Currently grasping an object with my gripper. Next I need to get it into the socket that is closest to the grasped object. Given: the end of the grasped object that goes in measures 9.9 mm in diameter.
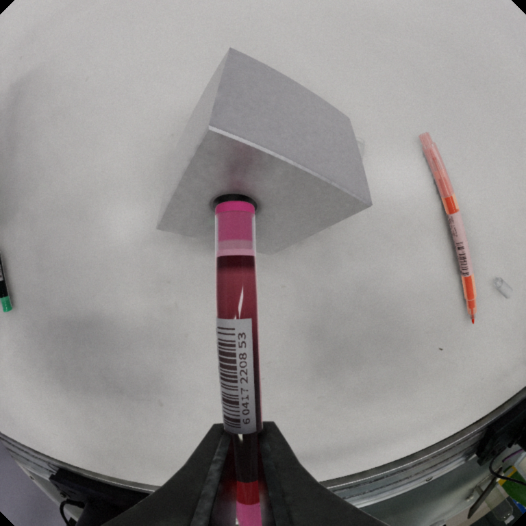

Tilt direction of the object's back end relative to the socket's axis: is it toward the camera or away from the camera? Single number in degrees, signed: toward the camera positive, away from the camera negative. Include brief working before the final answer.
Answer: If it were straight, the object would be seen about 59° from end-on
It's seen about 73° from end-on
Its back end leans 73 - 59 = 14° away from the camera, so its leading end points toward the camera
Final answer: -14
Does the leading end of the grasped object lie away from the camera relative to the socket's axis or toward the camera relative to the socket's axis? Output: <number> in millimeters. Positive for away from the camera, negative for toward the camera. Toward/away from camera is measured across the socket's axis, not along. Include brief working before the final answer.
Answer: Leading end at (234, 206), socket at (234, 206)
Gap along the axis ≈ 2.6 mm
Pushed straight in, it lands at (235, 197)
Its miss has a component of 8.8 px toward the camera
Scale that way ≈ 2.01 px/mm
Offset = 8.8 / 2.01 = 4.4 mm
Final answer: -4.4
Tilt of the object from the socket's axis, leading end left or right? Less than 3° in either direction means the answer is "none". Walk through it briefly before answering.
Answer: Leading end at (234, 206)
50 mm back along its center line: (241, 401)
If it were straight, that would be at (226, 420)
The difference has a component of 16.5 px right
At about 4.27 px/mm, that's 16.5 / 4.27 = 3.9 mm
Its back end leans asin(3.9 / 50) = 4° that way, so its leading end points left
Final answer: Left
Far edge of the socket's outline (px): (234, 216)
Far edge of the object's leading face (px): (234, 211)
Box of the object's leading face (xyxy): [215, 199, 254, 211]
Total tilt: 14°
